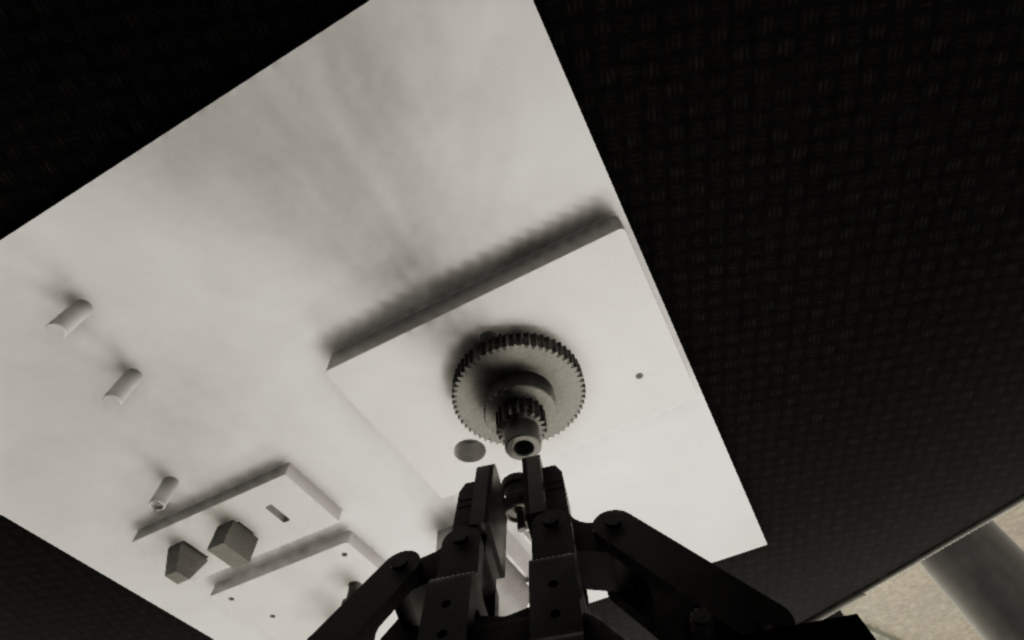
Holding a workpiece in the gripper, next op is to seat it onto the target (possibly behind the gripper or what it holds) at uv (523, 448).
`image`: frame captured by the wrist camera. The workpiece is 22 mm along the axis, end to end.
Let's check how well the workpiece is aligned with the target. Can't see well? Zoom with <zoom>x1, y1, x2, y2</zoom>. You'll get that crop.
<zoom>440, 420, 590, 570</zoom>
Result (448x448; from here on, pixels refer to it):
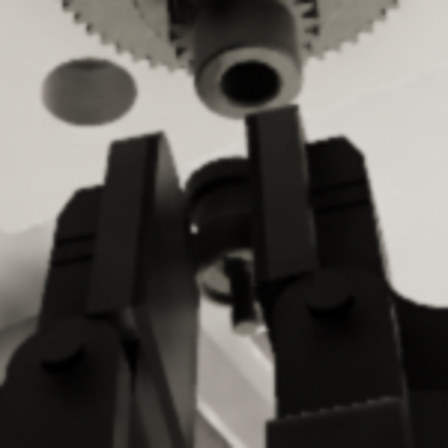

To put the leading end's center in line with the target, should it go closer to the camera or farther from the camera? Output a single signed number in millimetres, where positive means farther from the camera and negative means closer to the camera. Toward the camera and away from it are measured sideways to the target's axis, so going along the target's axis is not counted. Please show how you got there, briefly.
Leading end at x=233, y=187, target at x=249, y=84
Gap along the axis ≈ 12.9 mm
Pushed straight on, it lands at x=227, y=115
Its miss has a component of 28.7 px farther from the camera
Scale that way ≈ 4.98 px/mm
Offset = 28.7 / 4.98 = 5.8 mm
Final answer: -5.8

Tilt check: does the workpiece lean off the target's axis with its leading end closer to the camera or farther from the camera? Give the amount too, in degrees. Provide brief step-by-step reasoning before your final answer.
If it were straight, the workpiece would be seen about 50° from end-on
It's seen about 52° from end-on
Its back end leans 52 - 50 = 2° farther from the camera, so its leading end points closer to the camera
Final answer: 2° closer

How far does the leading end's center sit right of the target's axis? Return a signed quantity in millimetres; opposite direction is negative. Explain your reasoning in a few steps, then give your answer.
Leading end at x=233, y=187, target at x=249, y=84
Gap along the axis ≈ 12.9 mm
Pushed straight on, it lands at x=227, y=115
Its miss has a component of 24.4 px left
Scale that way ≈ 7.1 px/mm
Offset = 24.4 / 7.1 = 3.4 mm
Final answer: -3.4
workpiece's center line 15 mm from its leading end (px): x=241, y=283
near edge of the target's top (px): x=246, y=45
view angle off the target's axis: 47°
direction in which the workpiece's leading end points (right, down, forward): [-0.06, -0.57, 0.82]
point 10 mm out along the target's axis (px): x=254, y=139
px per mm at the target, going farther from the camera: 5.1
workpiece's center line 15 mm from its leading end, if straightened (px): x=240, y=281
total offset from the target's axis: 6.7 mm
